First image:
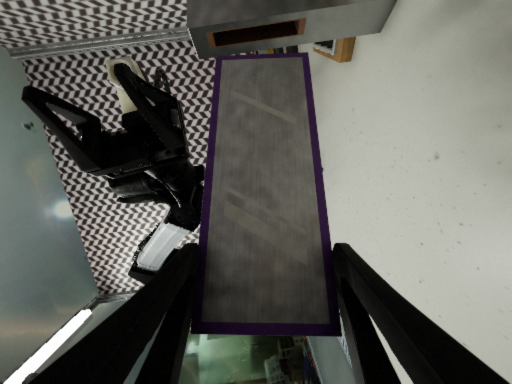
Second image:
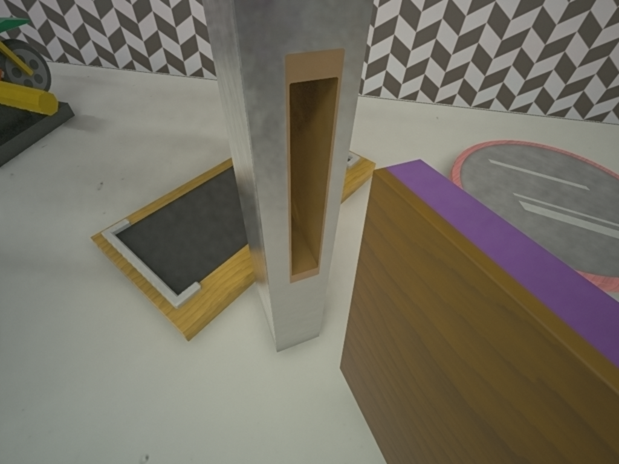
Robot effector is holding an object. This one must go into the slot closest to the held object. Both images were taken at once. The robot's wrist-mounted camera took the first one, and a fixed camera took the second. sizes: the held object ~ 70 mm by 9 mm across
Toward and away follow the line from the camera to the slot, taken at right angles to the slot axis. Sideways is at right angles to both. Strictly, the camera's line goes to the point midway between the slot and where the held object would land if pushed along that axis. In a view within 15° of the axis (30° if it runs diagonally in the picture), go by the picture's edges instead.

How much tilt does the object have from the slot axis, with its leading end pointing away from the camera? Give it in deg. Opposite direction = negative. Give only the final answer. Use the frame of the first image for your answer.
+2

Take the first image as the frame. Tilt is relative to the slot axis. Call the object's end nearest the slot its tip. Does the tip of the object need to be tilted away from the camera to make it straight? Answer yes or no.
no

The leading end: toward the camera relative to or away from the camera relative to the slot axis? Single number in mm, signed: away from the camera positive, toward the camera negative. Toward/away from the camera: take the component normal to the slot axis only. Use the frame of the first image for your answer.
-1.9

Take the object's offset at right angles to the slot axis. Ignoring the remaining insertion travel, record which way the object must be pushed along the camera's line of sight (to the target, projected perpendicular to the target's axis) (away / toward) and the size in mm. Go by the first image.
Away, 1.9 mm

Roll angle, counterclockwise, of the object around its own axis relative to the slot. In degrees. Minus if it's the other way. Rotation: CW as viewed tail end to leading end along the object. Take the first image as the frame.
-1

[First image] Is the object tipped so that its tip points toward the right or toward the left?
Its tip points toward the right.

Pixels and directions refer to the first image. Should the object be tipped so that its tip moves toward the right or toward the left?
Its tip should move toward the left.

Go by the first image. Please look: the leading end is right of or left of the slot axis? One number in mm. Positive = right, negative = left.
+0.6

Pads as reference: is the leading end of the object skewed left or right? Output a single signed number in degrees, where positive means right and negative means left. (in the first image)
0
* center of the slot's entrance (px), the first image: (256, 33)
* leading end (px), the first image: (261, 59)
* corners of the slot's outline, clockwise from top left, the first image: (212, 32), (299, 19), (297, 34), (215, 46)
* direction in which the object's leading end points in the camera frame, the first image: [0.00, -0.95, 0.32]
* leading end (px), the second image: (366, 295)
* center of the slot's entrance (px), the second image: (308, 205)
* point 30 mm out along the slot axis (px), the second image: (355, 289)
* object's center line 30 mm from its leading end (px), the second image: (460, 433)
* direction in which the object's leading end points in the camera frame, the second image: [-0.39, -0.63, 0.68]
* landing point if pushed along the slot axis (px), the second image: (314, 204)
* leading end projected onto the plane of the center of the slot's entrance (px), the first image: (256, 31)
